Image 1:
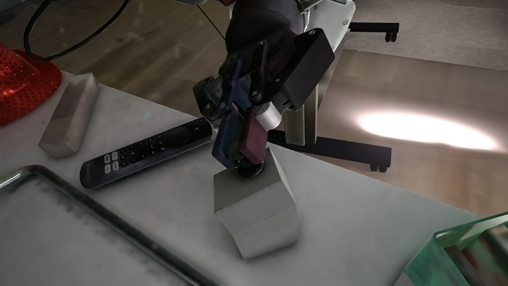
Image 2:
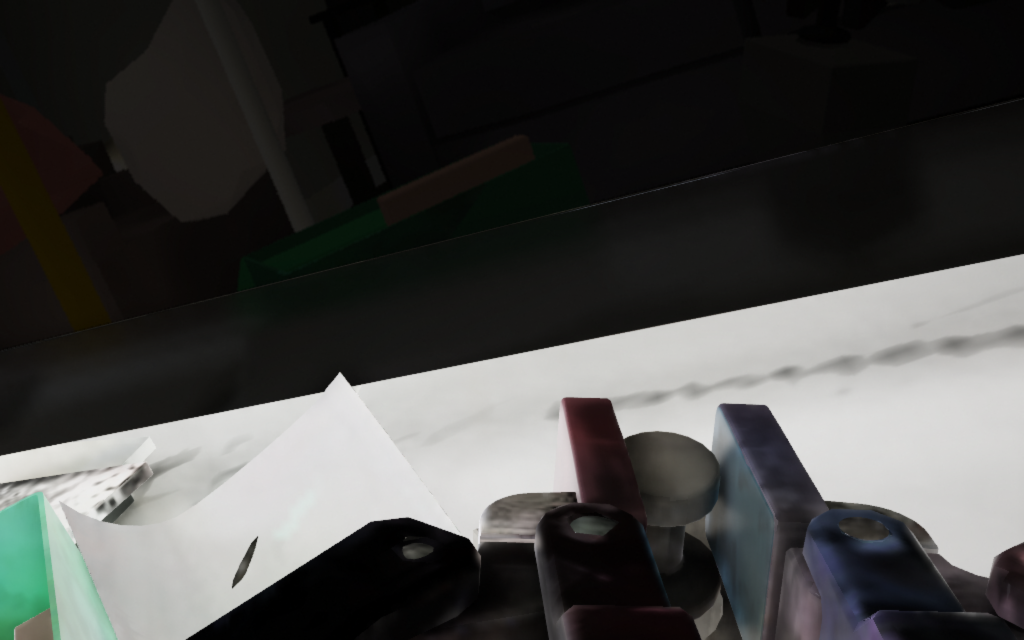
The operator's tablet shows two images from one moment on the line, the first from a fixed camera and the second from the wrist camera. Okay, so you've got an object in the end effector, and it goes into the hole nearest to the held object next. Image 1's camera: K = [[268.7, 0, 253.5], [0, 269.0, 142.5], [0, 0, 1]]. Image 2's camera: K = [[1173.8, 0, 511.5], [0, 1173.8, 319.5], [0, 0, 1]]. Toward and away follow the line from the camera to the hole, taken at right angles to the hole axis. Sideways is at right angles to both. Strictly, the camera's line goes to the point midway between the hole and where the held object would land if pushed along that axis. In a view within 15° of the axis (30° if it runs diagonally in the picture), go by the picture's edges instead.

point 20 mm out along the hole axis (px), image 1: (240, 148)

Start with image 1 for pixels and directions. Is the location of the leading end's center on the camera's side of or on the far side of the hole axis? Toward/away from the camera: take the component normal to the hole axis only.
camera's side

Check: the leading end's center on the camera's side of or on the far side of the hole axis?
camera's side
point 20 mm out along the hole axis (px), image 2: (659, 491)
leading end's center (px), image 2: (652, 581)
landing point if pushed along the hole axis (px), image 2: (651, 589)
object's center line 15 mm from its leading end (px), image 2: (659, 502)
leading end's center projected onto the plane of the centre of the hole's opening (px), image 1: (252, 170)
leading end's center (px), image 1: (251, 168)
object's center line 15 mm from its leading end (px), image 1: (241, 153)

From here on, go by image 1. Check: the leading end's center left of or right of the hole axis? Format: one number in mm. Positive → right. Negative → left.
-1.4
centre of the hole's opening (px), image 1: (253, 168)
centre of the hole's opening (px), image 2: (649, 597)
